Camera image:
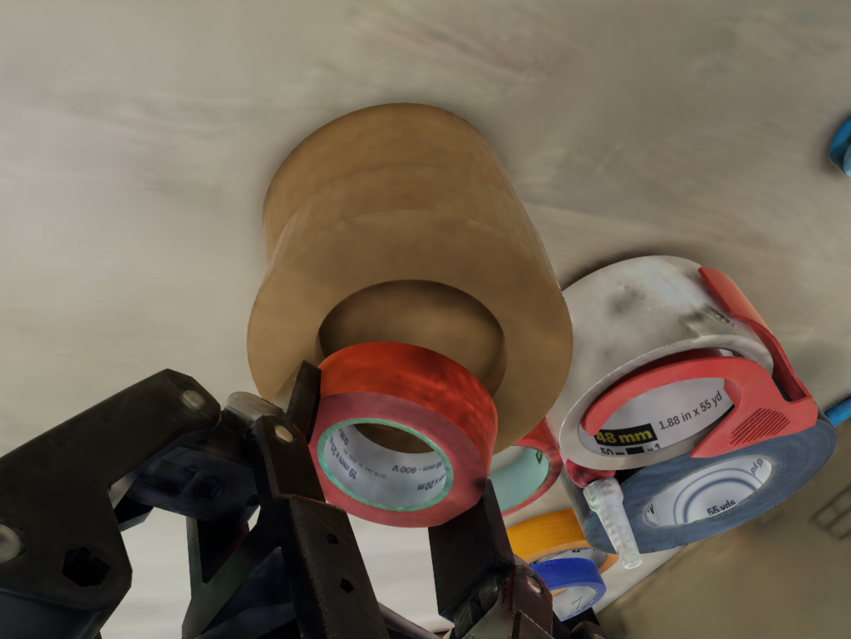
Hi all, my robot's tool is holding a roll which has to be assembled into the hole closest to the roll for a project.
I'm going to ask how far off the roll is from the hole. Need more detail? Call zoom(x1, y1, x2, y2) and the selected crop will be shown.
zoom(150, 160, 500, 510)
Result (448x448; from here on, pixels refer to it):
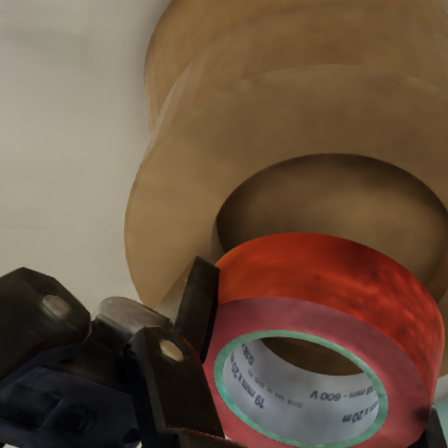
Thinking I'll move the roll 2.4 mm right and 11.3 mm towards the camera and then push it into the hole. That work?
No. Tilt the roll's rear end 12° right and 5° towards the camera, pivoting on its leading end. Then make that move, and slide it straight in.
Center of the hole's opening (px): [333, 258]
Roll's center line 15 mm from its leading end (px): [306, 376]
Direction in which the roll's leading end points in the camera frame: [0.18, -0.60, 0.78]
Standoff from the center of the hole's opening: 8.6 mm
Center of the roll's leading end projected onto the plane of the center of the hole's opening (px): [322, 298]
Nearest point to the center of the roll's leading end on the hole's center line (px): [333, 282]
